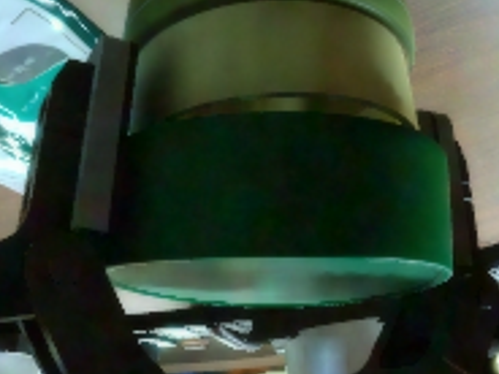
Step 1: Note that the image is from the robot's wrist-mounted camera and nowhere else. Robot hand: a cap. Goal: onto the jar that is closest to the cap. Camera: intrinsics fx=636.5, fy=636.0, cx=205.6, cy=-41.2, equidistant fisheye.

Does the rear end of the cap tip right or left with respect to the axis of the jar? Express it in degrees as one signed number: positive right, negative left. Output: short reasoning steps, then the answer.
Leading end at (275, 178)
20 mm back along its center line: (273, 275)
If it were straight, that would be at (279, 273)
The difference has a component of 5.6 px left
At about 5.34 px/mm, that's 5.6 / 5.34 = 1.0 mm
Its rear end leans asin(1.0 / 20) = 3° that way, so its leading end points right
Answer: -3
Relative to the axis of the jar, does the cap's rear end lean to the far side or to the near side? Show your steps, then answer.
If it were straight, the cap would be seen about 67° from end-on
It's seen about 72° from end-on
Its rear end leans 72 - 67 = 5° to the far side, so its leading end points to the near side
Answer: Far side
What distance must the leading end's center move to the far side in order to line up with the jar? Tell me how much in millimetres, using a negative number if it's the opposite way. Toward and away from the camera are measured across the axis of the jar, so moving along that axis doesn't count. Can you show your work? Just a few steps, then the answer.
Leading end at (275, 178), jar at (274, 166)
Gap along the axis ≈ 4.5 mm
Pushed straight on, it lands at (274, 158)
Its miss has a component of 8.1 px to the near side
Scale that way ≈ 1.97 px/mm
Offset = 8.1 / 1.97 = 4.1 mm
Answer: 4.1
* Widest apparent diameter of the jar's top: 294 px
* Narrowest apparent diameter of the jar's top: 122 px
